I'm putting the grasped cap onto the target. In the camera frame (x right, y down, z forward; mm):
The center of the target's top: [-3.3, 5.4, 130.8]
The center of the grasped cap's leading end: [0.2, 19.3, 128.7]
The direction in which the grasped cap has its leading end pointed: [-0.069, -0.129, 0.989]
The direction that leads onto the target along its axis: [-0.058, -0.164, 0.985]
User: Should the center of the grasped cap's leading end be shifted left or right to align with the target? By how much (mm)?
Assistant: 3 mm left
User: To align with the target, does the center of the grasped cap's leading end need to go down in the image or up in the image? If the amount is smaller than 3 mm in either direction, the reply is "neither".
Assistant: Up
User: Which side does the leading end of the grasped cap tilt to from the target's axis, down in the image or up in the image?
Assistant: Down
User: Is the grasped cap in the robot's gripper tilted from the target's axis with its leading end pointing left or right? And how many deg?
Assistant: 0.6° left
